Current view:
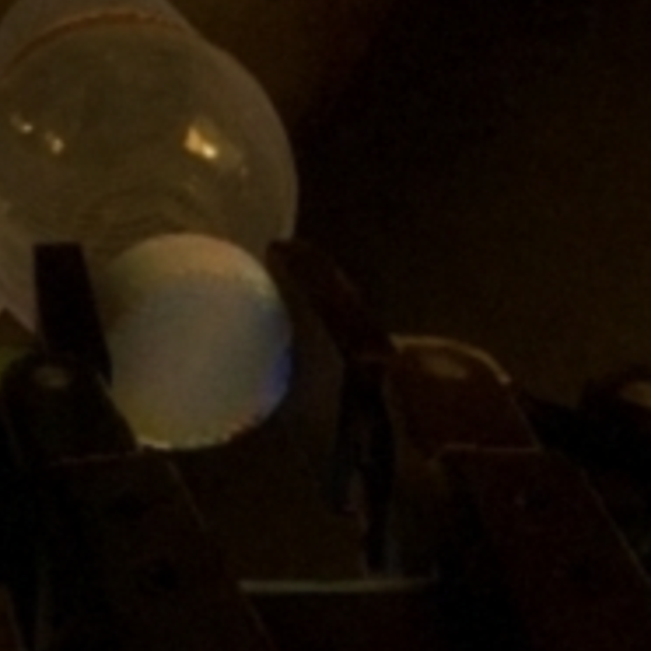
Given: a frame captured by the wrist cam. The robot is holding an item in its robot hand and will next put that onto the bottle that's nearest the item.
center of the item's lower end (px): (177, 325)
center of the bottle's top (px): (148, 276)
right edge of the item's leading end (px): (278, 296)
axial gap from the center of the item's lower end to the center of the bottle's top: 20.0 mm
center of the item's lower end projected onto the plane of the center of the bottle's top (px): (161, 276)
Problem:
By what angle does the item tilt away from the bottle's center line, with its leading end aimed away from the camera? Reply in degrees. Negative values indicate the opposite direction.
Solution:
-9
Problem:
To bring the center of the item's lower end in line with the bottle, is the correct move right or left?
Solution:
left
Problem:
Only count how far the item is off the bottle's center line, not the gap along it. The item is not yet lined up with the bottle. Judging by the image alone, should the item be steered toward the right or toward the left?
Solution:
Toward the left
